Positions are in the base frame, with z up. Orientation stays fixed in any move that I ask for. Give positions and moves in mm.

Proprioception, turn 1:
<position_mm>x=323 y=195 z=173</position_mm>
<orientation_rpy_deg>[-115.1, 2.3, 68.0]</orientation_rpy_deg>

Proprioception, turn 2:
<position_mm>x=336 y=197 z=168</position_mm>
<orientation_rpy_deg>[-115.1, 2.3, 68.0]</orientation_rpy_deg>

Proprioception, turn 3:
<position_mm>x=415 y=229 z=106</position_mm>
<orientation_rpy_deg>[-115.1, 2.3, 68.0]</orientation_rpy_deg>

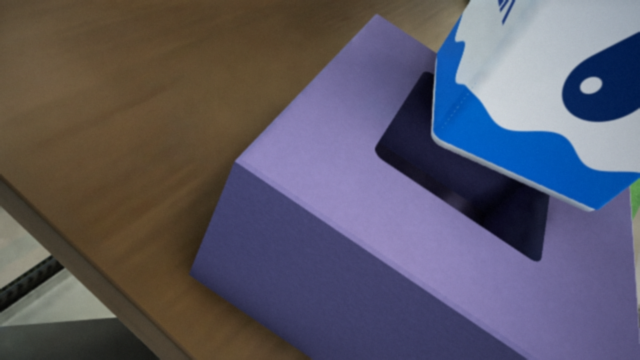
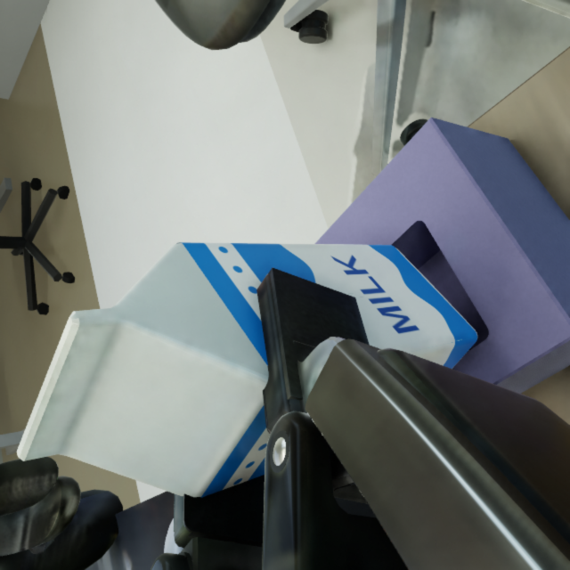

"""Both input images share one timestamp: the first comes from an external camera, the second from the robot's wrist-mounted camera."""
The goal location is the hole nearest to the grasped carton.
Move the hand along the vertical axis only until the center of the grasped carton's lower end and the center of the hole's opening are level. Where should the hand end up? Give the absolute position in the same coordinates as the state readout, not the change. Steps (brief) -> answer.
Now at x=415 y=229 z=106
Move by x=0 y=0 z=-6
x: 415 + 0 = 415
y: 229 + 0 = 229
z: 106 - 6 = 100
=> x=415 y=229 z=100
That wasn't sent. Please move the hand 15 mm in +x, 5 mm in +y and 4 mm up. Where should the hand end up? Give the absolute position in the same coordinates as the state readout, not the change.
x=430 y=234 z=110
